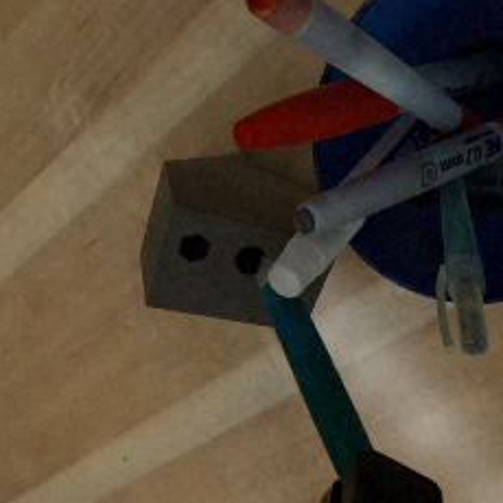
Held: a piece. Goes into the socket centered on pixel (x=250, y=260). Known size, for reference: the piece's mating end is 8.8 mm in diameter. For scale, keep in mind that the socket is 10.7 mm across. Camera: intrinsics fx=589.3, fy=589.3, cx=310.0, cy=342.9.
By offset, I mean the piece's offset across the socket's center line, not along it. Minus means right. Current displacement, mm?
-3.8 mm
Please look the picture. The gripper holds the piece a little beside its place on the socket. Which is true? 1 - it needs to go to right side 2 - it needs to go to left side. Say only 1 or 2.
2
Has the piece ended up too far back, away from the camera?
No
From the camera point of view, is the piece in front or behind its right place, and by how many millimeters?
In front, 5.9 mm
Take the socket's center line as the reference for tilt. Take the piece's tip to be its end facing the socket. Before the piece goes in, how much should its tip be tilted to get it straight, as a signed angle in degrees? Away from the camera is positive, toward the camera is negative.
+14.1°
